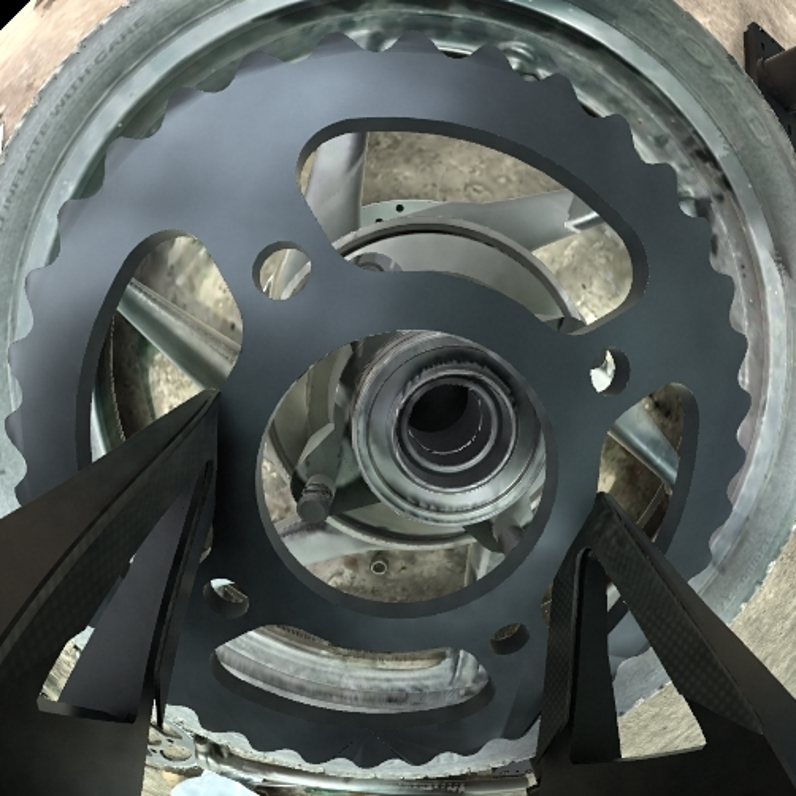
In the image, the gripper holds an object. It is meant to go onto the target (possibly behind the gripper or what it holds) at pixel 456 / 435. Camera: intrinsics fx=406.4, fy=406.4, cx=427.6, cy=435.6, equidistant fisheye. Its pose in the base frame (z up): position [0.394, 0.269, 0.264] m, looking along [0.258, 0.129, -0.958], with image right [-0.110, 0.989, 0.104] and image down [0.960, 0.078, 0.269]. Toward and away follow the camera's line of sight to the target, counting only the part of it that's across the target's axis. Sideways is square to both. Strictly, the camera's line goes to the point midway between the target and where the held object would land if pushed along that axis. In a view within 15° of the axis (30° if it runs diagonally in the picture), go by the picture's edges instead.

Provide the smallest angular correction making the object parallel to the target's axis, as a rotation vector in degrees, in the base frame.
[4, 3, 0]
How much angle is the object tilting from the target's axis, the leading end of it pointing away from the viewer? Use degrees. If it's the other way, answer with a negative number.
1
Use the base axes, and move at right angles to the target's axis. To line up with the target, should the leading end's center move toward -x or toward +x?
-x
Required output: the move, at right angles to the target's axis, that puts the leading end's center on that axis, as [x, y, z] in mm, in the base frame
[-3.4, 13.6, 0.0]
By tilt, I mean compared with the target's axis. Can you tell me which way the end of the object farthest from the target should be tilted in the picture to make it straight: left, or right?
Left
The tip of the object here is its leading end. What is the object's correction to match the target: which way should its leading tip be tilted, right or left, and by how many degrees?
Right, 5 degrees
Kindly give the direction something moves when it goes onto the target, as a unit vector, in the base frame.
[0.00, 0.00, -1.00]
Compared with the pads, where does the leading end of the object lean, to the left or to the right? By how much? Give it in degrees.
0 deg
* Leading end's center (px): [410, 481]
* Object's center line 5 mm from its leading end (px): [413, 490]
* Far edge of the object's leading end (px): [520, 725]
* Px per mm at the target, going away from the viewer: 3.6
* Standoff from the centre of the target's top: 26.8 mm
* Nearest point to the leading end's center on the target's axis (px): [478, 470]
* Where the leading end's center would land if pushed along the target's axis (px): [403, 443]
